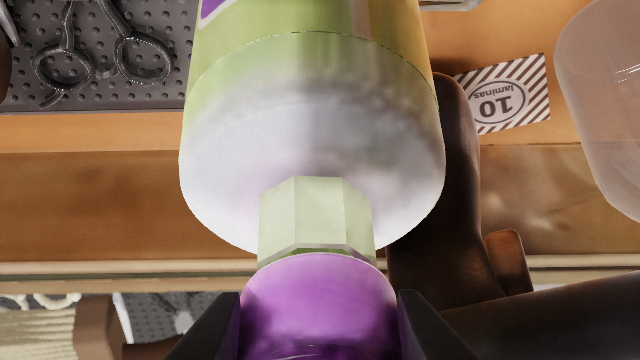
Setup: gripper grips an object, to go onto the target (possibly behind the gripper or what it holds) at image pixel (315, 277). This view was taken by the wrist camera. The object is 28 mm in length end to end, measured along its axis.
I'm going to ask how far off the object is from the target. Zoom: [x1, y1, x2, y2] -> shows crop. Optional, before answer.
[240, 150, 450, 360]
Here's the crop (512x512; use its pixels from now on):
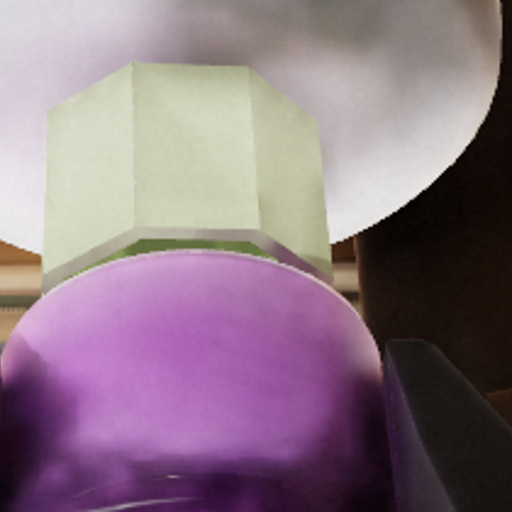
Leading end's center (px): (189, 369)
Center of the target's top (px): (183, 310)
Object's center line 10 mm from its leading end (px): (192, 487)
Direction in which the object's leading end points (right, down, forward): [-0.03, -0.68, 0.74]
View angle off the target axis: 57.5°
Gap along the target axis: 4 mm
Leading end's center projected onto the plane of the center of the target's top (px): (187, 322)
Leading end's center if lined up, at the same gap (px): (185, 358)
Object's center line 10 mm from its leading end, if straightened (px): (192, 496)
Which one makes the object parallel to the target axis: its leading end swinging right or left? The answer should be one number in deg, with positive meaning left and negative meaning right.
-0.2
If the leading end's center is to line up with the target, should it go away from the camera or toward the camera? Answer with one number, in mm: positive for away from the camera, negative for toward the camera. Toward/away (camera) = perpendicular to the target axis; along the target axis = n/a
-2
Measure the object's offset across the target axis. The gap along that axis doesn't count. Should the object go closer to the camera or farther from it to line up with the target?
Closer
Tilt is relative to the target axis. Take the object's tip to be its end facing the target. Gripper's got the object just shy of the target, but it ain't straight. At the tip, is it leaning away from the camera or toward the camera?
Away
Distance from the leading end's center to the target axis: 2 mm
